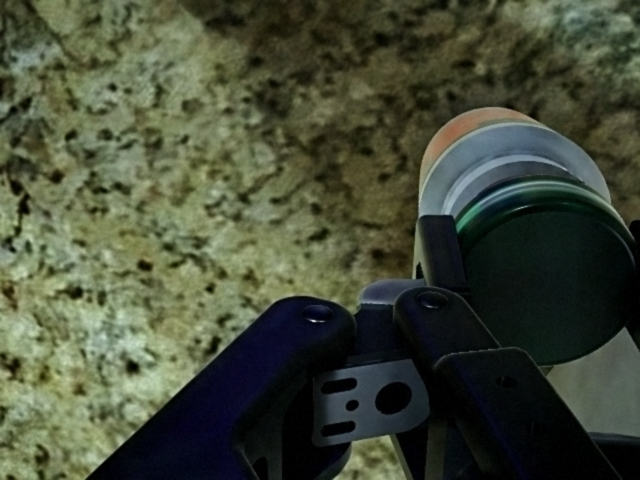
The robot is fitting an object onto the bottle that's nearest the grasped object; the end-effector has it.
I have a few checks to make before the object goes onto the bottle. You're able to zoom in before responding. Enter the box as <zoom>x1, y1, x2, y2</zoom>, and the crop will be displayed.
<zoom>300, 120, 640, 460</zoom>
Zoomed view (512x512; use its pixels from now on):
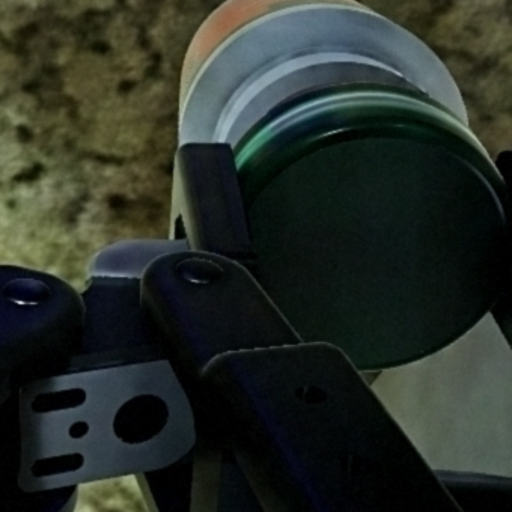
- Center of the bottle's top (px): (337, 178)
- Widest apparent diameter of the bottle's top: 244 px
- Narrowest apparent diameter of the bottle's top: 227 px
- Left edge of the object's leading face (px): (211, 207)
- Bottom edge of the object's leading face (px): (336, 323)
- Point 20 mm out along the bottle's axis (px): (354, 210)
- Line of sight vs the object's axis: 30 degrees
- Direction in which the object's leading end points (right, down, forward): [0.07, -0.45, 0.89]
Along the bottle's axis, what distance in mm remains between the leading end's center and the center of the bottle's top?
Unclear when looking along the axis: about 1 to 21 mm. A side view would help.
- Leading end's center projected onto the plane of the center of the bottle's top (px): (334, 180)
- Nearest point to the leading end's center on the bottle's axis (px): (352, 206)
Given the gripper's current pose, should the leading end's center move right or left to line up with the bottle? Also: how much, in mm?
0 mm
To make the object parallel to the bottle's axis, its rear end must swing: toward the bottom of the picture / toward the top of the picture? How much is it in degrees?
Up, 13 degrees
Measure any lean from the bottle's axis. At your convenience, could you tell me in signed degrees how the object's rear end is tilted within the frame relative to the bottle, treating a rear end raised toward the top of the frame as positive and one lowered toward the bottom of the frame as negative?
-13°
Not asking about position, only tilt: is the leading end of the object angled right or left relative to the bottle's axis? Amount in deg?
Left, 3 degrees
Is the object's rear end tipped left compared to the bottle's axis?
No
